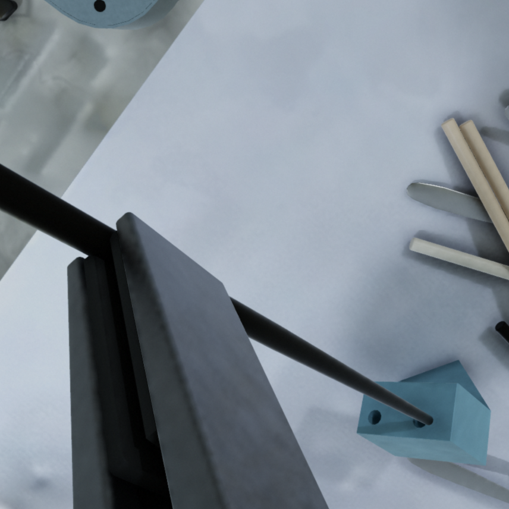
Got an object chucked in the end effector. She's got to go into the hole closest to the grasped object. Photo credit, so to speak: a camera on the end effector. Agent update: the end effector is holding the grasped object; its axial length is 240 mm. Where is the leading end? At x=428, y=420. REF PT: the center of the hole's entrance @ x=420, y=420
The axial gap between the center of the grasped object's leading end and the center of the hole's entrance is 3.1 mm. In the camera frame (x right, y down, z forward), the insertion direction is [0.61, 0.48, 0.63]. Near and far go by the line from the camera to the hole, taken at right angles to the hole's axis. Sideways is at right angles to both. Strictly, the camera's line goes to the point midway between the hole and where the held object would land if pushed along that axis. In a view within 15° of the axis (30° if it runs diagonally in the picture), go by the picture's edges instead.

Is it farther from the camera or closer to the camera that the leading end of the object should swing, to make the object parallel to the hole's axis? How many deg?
closer, 11.4 degrees
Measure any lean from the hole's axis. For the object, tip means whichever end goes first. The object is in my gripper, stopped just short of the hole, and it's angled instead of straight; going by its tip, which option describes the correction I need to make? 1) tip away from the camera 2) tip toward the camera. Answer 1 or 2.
2
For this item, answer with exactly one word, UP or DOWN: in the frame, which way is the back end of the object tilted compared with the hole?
DOWN
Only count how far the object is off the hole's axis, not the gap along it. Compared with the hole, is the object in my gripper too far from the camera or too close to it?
It's too close to the camera.
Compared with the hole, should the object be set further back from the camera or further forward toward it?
Further back
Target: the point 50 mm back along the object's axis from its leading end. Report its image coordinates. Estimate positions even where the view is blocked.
x=389, y=398
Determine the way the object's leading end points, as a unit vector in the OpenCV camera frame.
[0.51, 0.37, 0.77]
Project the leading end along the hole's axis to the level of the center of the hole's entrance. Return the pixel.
x=431, y=422
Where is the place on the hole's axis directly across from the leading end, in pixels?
x=417, y=418
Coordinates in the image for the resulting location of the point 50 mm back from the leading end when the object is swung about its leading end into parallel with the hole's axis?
x=373, y=381
